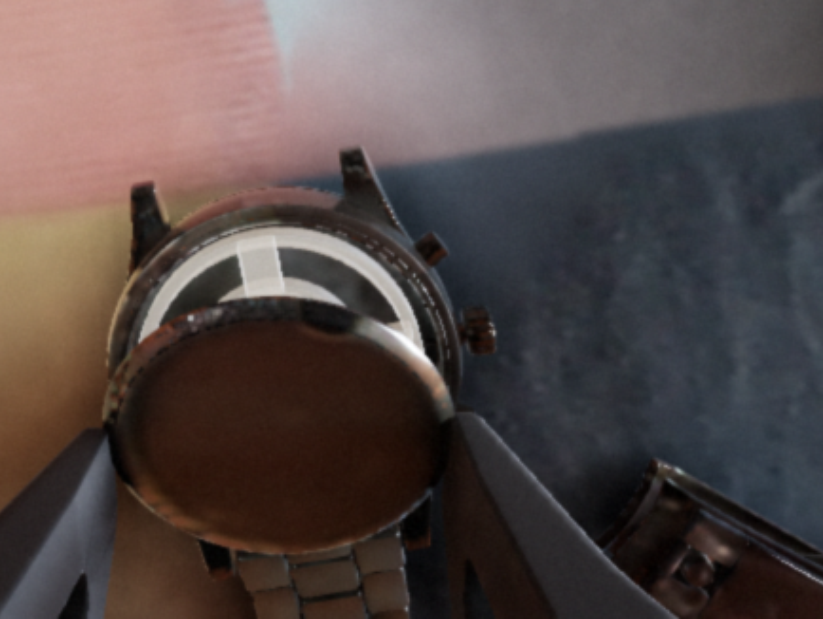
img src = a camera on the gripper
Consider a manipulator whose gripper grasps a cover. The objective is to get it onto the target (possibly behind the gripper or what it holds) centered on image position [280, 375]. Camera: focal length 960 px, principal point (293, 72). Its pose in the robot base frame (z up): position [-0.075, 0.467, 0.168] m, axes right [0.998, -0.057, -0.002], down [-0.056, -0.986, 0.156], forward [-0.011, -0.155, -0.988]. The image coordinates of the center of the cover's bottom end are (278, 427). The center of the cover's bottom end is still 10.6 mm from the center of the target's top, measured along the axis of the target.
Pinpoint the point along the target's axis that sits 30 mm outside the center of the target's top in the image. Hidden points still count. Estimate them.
(274, 527)
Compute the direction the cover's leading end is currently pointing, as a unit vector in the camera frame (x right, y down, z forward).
[0.02, -0.46, 0.89]
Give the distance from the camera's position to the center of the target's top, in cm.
12.4 cm
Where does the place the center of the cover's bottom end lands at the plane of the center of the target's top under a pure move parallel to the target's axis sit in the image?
(280, 382)
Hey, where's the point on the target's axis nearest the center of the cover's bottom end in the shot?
(278, 419)
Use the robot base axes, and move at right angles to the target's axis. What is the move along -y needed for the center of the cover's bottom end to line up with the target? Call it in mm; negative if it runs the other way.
-1
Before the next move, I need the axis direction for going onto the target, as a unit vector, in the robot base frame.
[0.00, 0.00, -1.00]
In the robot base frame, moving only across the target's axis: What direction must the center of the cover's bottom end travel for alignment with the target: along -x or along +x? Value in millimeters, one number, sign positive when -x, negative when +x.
0
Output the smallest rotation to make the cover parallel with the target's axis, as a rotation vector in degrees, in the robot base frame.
[-18, 2, 0]
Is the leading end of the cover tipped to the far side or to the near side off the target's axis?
Near side
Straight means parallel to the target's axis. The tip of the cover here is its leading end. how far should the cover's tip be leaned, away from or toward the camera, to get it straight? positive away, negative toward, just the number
+18°
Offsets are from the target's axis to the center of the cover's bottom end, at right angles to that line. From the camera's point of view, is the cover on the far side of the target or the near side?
The far side
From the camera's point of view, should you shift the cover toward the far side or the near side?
The near side
